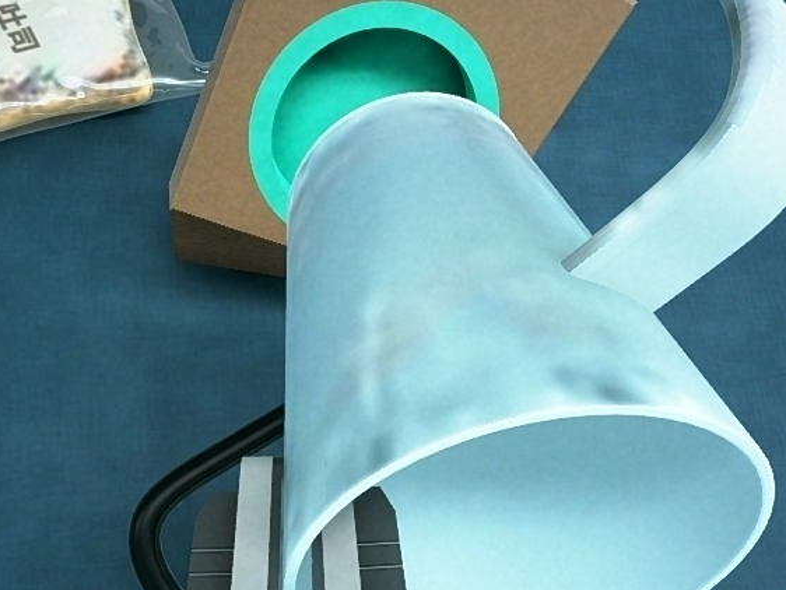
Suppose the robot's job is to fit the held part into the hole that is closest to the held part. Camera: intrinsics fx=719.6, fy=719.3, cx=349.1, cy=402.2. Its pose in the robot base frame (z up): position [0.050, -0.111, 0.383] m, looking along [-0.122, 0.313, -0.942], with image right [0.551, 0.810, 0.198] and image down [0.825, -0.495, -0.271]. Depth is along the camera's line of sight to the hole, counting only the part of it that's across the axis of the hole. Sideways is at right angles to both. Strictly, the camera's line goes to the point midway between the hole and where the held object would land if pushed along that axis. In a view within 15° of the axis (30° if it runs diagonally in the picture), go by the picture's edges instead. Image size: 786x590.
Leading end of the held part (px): [408, 213]
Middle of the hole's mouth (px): [376, 140]
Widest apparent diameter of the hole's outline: 217 px
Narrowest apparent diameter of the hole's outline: 193 px
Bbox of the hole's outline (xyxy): [271, 27, 477, 232]
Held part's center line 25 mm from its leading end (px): [427, 270]
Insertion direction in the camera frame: [-0.19, -0.70, 0.69]
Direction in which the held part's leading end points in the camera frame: [-0.12, -0.72, 0.68]
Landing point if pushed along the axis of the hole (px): [370, 130]
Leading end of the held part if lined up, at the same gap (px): [415, 223]
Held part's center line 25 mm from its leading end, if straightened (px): [434, 268]
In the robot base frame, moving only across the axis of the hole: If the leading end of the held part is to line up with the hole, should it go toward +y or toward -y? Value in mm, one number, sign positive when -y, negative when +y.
-1.4
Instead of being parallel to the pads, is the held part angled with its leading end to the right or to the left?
Left
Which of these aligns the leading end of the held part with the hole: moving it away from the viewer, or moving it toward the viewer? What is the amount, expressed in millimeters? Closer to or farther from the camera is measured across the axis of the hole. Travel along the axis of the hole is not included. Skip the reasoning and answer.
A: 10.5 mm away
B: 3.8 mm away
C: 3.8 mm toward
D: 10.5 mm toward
B
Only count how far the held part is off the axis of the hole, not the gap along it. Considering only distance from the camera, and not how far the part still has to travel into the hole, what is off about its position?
It is too close to the camera
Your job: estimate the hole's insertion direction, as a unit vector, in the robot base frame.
[-0.76, 0.41, -0.50]
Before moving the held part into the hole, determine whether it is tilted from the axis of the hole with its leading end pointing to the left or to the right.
Right
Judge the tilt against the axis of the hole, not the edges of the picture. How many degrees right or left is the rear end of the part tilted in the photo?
4° left.
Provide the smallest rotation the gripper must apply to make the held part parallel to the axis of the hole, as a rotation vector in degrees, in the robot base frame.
[-2, 0, 3]
